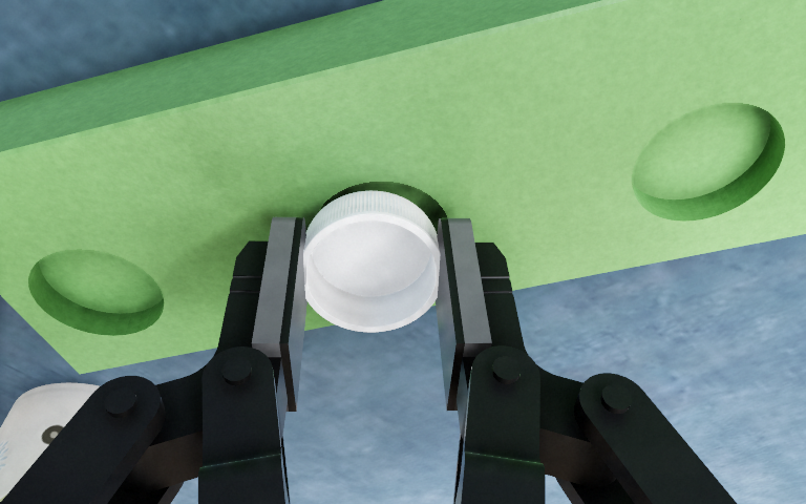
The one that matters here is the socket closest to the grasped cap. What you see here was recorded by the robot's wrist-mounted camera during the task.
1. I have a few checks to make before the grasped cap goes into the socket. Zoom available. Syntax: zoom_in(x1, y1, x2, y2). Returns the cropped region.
zoom_in(150, 40, 470, 360)
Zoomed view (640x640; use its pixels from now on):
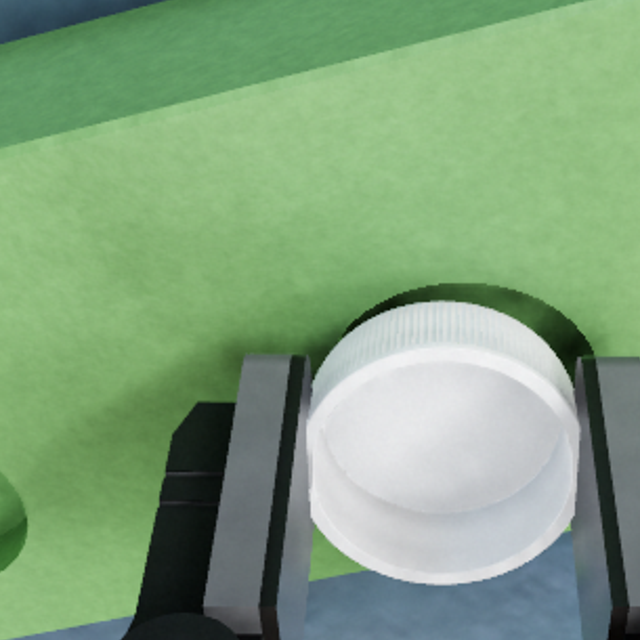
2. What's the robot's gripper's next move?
Tilt the grasped cap's back end 11° further from the camera, pivoting on its leading end. Shift the grasped cap 2.4 mm to the right. Then guide it straight in.
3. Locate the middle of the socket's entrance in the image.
(462, 390)
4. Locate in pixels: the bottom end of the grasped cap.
(442, 409)
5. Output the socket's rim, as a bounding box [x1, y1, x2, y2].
[324, 282, 599, 483]
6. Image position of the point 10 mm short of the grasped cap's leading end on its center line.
(442, 457)
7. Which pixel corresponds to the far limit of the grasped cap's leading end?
(444, 512)
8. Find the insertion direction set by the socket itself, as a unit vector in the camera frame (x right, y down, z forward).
[-0.03, -0.70, 0.71]
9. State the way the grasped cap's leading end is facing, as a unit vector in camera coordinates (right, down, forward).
[-0.04, -0.55, 0.83]
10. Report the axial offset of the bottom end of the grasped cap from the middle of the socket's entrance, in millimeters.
3.0 mm
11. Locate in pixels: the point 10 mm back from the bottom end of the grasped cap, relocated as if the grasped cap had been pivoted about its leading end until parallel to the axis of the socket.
(442, 470)
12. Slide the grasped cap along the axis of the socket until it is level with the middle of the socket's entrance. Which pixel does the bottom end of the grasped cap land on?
(442, 391)
